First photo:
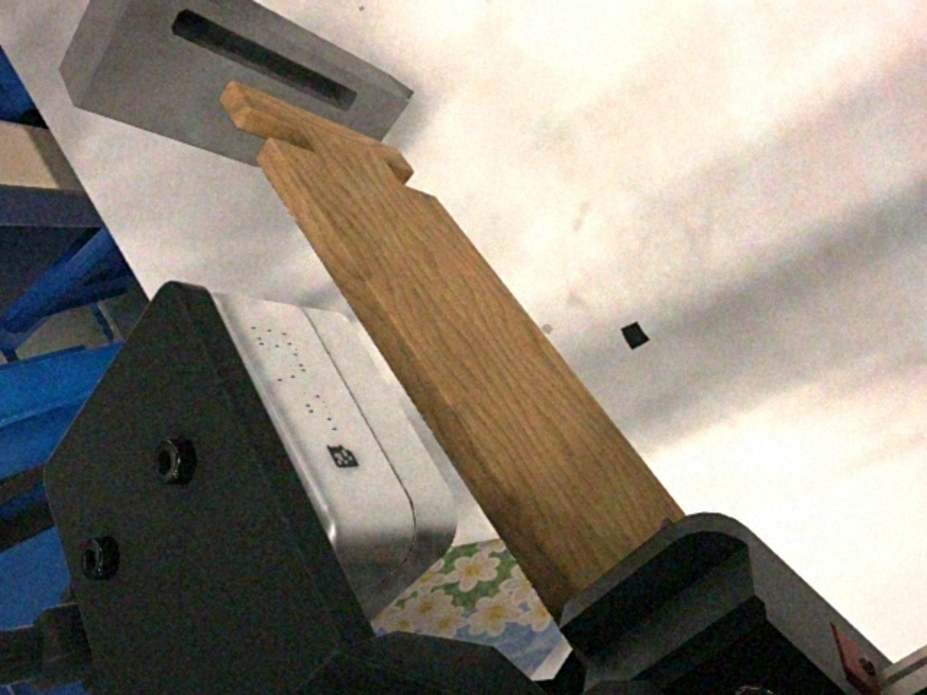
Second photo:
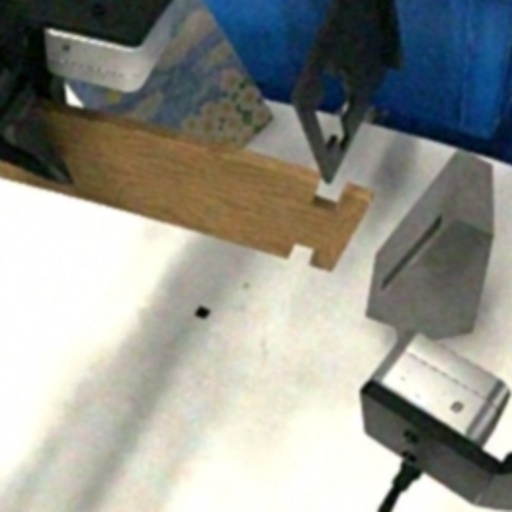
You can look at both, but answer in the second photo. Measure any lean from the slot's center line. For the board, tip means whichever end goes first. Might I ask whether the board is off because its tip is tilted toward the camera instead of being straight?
Yes

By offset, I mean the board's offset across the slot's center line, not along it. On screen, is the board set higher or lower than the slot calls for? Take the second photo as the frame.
lower

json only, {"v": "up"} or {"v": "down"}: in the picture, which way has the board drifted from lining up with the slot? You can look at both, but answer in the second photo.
{"v": "down"}

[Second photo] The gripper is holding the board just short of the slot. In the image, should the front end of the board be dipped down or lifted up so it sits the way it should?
down

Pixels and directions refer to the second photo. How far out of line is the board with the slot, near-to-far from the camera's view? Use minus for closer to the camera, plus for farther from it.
+1.4 mm

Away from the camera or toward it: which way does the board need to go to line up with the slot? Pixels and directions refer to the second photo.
toward
